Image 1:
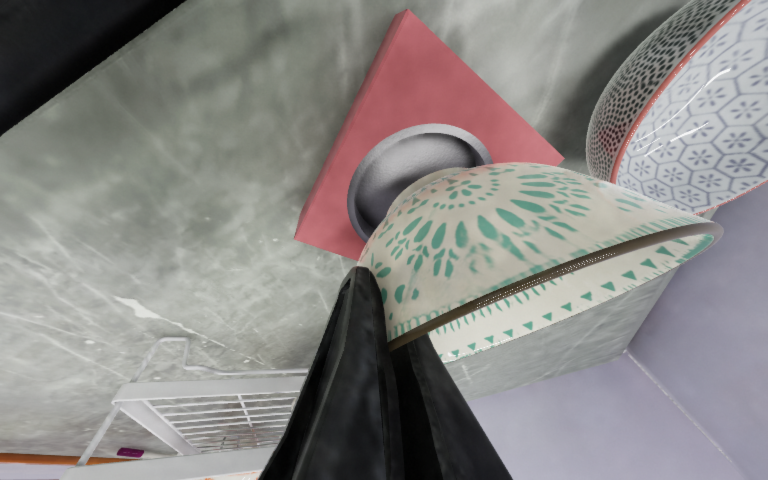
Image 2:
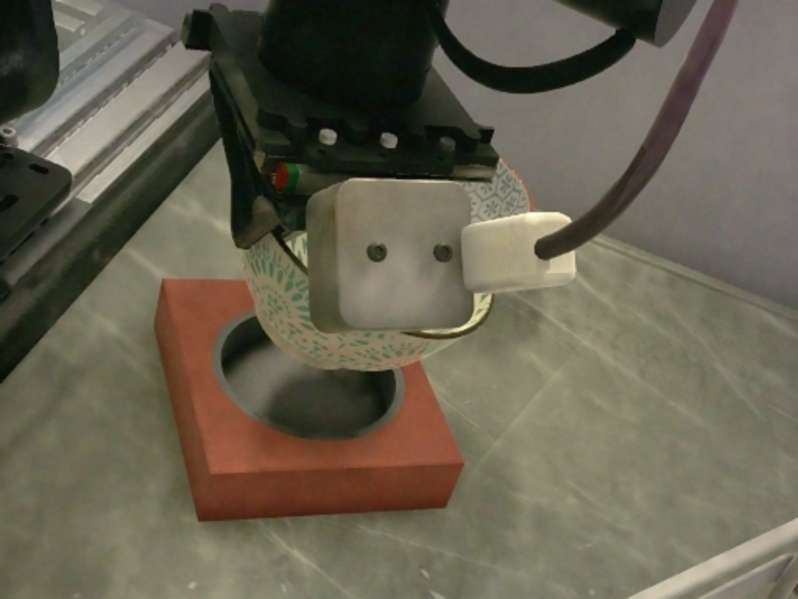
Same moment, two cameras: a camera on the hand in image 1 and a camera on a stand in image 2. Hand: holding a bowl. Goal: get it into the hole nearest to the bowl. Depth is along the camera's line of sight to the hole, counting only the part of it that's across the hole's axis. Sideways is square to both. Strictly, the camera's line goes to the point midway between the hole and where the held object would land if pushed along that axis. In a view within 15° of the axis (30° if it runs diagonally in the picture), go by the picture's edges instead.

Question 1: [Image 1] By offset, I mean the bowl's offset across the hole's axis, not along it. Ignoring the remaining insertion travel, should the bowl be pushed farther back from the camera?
Yes.
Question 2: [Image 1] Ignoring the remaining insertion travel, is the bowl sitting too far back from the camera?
No.
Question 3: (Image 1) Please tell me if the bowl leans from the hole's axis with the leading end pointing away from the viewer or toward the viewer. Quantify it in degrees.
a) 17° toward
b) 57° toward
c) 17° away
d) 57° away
a
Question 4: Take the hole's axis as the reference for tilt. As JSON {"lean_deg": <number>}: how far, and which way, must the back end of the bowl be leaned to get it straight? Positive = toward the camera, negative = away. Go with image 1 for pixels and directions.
{"lean_deg": 17}
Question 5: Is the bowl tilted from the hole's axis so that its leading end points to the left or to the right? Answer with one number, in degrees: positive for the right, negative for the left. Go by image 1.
-1
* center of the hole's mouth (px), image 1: [421, 203]
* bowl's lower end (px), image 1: [434, 210]
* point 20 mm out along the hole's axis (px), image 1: [431, 223]
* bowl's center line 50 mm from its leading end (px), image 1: [485, 301]
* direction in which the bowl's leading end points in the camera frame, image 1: [-0.28, -0.79, 0.55]
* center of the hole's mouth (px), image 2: [309, 369]
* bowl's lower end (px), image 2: [306, 323]
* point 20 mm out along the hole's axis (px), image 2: [319, 336]
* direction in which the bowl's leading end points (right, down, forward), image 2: [-0.53, 0.65, 0.55]
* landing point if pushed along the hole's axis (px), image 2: [296, 357]
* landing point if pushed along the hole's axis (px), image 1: [424, 190]
